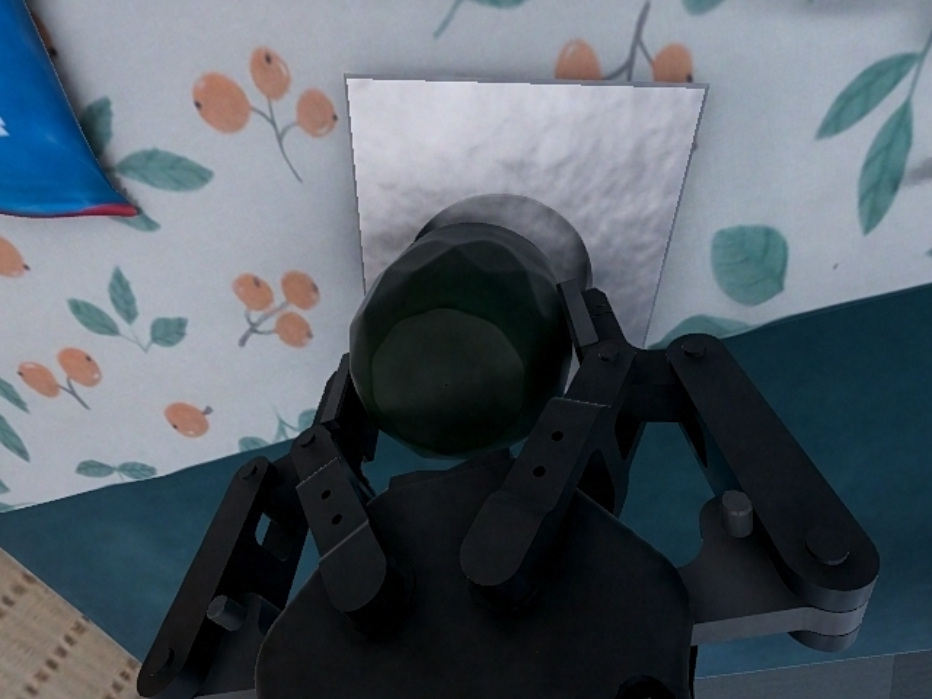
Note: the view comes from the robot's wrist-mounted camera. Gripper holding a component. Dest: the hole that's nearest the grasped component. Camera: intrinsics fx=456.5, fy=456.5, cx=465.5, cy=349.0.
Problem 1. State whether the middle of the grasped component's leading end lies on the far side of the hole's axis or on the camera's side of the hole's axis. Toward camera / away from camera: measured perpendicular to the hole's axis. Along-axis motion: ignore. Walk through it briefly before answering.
Leading end at [472, 318], hole at [496, 290]
Gap along the axis ≈ 9.5 mm
Pushed straight in, it lands at [473, 308]
Its miss has a component of 18.6 px away from the camera
Scale that way ≈ 2.13 px/mm
Offset = 18.6 / 2.13 = 8.7 mm
Final answer: Far side

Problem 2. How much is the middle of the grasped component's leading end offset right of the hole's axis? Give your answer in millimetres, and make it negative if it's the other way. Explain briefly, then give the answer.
Leading end at [472, 318], hole at [496, 290]
Gap along the axis ≈ 9.5 mm
Pushed straight in, it lands at [473, 308]
Its miss has a component of 22.8 px left
Scale that way ≈ 2.31 px/mm
Offset = 22.8 / 2.31 = 9.9 mm
Final answer: -9.9

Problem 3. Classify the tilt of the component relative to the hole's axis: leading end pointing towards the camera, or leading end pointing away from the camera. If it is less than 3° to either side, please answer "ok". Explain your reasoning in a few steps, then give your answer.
Leading end at [472, 318]
50 mm back along its center line: [455, 361]
If it were straight, that would be at [467, 385]
The difference has a component of 22.3 px towards the camera
At about 2.62 px/mm, that's 22.3 / 2.62 = 8.5 mm
Its rear end leans asin(8.5 / 50) = 10° that way, so its leading end points away from the camera
Final answer: Away

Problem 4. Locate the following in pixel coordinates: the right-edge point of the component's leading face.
[567, 322]

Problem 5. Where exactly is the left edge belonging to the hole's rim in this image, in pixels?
[402, 288]

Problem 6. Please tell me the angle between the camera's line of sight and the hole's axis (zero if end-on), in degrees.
22°

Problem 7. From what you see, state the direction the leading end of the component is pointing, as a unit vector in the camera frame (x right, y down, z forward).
[0.12, -0.34, 0.93]
